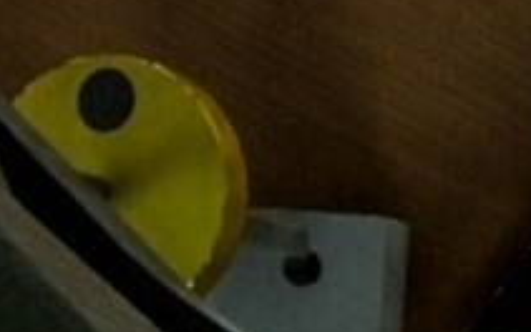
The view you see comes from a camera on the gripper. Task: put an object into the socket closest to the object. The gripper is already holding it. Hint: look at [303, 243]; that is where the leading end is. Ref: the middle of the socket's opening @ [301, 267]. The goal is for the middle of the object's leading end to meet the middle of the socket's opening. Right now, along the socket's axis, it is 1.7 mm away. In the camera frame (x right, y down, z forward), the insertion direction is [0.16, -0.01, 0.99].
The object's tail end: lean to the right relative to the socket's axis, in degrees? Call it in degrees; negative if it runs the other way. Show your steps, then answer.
Leading end at [303, 243]
50 mm back along its center line: [153, 206]
If it were straight, that would be at [251, 237]
The difference has a component of 100.0 px to the left
At about 8.67 px/mm, that's 100.0 / 8.67 = 11.5 mm
Its tail end leans asin(11.5 / 50) = 13° that way, so its leading end points to the right
So: -13

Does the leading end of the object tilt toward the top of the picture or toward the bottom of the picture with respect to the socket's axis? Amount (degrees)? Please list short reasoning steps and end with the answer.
Leading end at [303, 243]
50 mm back along its center line: [153, 206]
If it were straight, that would be at [251, 237]
The difference has a component of 31.6 px toward the top of the picture
At about 8.81 px/mm, that's 31.6 / 8.81 = 3.6 mm
Its tail end leans asin(3.6 / 50) = 4° that way, so its leading end points toward the bottom of the picture
So: 4° down

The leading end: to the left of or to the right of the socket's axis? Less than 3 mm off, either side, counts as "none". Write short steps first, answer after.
Leading end at [303, 243], socket at [301, 267]
Gap along the axis ≈ 1.7 mm
Pushed straight in, it lands at [305, 243]
Its miss has a component of 3.6 px to the right
Scale that way ≈ 6.93 px/mm
Offset = 3.6 / 6.93 = 0.5 mm
So: none

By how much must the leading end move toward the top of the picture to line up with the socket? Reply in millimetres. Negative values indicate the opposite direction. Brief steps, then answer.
Leading end at [303, 243], socket at [301, 267]
Gap along the axis ≈ 1.7 mm
Pushed straight in, it lands at [305, 243]
Its miss has a component of 24.3 px toward the top of the picture
Scale that way ≈ 6.97 px/mm
Offset = 24.3 / 6.97 = 3.5 mm
So: -3.5
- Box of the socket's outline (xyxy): [282, 247, 321, 287]
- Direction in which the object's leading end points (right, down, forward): [0.38, 0.06, 0.92]
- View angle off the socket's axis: 7°
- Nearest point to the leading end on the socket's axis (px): [300, 267]
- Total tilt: 14°
